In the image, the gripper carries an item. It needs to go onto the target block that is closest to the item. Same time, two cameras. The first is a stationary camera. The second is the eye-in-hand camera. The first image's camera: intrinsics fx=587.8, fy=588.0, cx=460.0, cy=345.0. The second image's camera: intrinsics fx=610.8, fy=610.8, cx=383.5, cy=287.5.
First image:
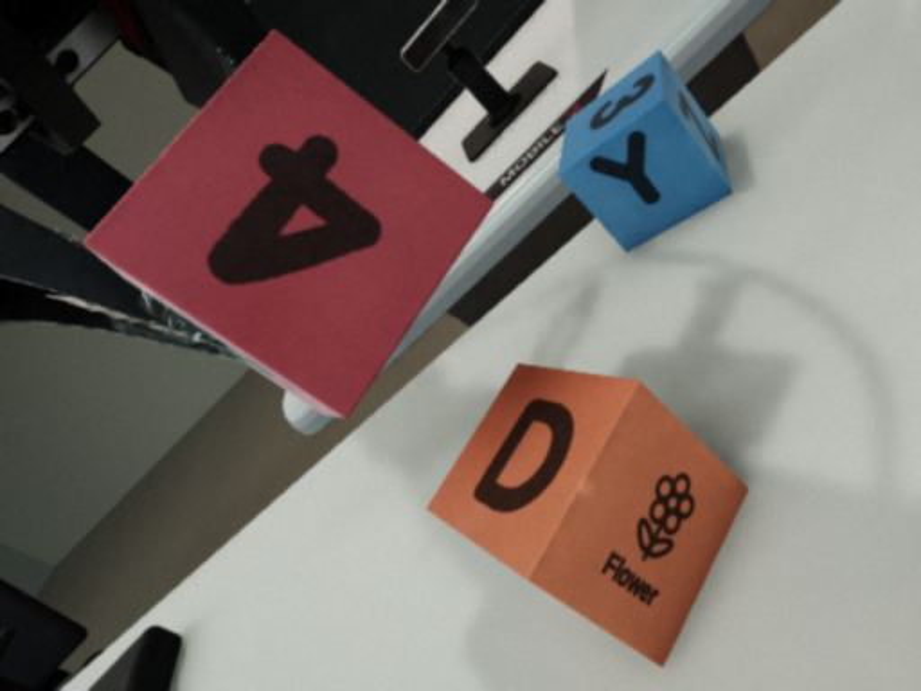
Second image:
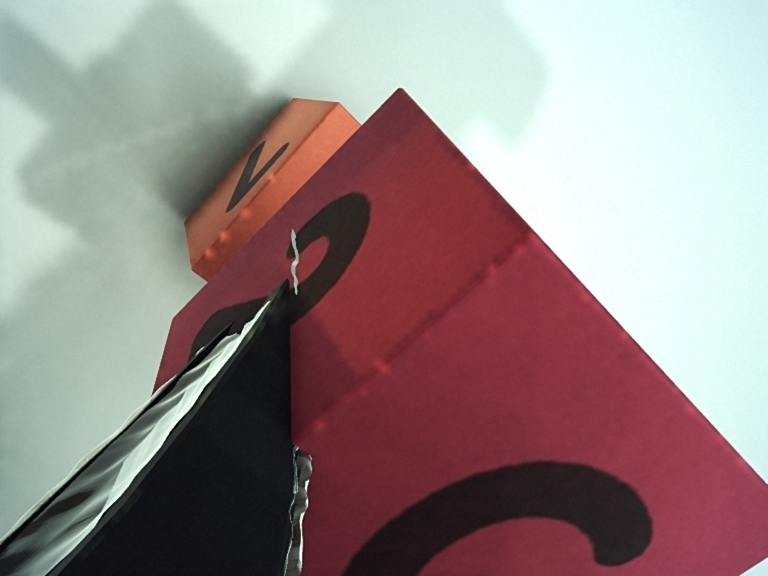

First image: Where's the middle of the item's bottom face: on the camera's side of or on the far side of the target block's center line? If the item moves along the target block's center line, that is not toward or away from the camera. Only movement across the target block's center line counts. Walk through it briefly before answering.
The first image: leading end at [399, 323], target block at [521, 450]
The second image: leading end at [392, 305], target block at [345, 255]
Let g be the gap along the axis, d the offset away from the first image's camera, and s the offset downward in the first image
s ≈ -5.6 mm
In the first image it looks 38.1 mm out along the axis: 0.82 g + 0.58 d + 0.01 s = 38.1
In the second image it looks 0.6 mm across the axis (down is positive): 0.98 d + 0.17 s = 0.6
Solving: g = 45.4 mm, d = 1.6 mm
=> far side
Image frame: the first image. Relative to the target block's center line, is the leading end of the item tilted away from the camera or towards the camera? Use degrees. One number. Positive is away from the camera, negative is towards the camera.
-14
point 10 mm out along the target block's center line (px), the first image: [494, 430]
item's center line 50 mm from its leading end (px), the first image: [203, 183]
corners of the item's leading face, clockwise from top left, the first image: [432, 262], [496, 202], [347, 419], [325, 416]
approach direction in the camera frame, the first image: [0.70, 0.59, 0.41]
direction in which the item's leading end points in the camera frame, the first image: [0.80, 0.58, 0.18]
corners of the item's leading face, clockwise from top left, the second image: [399, 84], [592, 294], [387, 462], [171, 318]
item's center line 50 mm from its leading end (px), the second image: [481, 571]
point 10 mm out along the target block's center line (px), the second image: [357, 267]
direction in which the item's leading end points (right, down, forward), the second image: [-0.16, -0.48, 0.86]
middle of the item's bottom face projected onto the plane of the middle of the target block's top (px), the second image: [326, 241]
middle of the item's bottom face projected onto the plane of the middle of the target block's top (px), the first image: [531, 431]
